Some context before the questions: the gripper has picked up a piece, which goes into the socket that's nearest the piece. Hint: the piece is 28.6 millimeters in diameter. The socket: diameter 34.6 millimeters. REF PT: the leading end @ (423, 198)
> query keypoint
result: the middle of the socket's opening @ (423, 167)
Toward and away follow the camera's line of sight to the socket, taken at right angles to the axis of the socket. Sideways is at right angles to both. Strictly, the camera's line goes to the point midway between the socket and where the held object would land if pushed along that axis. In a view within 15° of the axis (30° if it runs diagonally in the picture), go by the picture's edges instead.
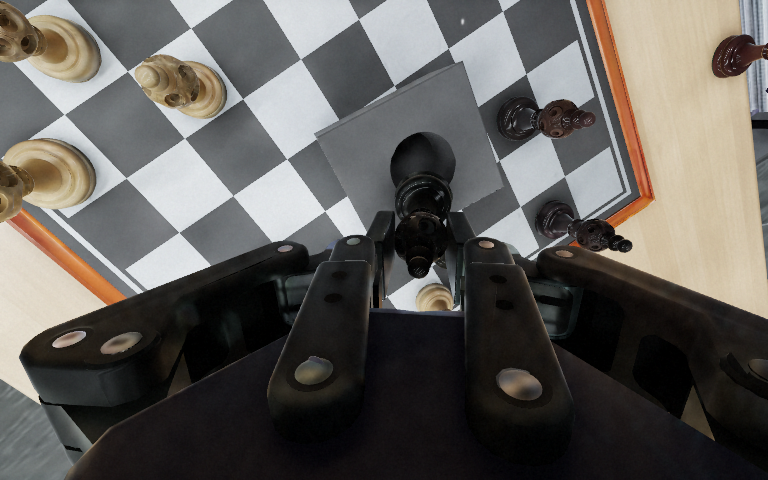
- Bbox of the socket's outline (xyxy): [390, 131, 455, 201]
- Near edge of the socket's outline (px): (394, 151)
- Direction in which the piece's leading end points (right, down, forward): [0.11, -0.47, 0.88]
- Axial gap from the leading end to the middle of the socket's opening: 7.3 mm
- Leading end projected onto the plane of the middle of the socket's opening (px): (418, 195)
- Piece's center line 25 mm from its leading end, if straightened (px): (441, 210)

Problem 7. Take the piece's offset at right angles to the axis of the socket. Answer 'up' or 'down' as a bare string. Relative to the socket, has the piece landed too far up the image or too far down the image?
down

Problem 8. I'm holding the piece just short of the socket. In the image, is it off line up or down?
down

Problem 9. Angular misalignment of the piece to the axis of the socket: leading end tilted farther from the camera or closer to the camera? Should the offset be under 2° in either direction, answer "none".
Farther

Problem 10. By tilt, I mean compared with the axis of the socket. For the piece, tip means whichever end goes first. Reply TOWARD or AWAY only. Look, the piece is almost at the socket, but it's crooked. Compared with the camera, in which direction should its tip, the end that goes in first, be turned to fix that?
TOWARD

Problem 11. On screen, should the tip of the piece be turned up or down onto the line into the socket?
down

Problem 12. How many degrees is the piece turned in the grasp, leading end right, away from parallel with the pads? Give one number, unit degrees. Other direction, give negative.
+1
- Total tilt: 20°
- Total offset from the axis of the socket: 14.3 mm
